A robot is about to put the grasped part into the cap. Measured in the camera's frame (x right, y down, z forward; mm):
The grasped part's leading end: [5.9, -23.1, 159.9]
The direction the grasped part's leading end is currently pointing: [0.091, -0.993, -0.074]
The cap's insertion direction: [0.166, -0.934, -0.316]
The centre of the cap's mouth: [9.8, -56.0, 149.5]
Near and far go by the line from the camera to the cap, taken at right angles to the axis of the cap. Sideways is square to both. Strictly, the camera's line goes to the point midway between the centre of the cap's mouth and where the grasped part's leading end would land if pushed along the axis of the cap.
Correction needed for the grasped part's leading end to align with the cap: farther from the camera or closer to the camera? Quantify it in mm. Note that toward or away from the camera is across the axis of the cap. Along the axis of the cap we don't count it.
farther, 0.5 mm

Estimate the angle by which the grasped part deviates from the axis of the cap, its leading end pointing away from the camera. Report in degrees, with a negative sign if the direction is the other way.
+14

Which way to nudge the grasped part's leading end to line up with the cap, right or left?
left

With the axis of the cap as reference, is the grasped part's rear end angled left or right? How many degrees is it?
right, 5 degrees
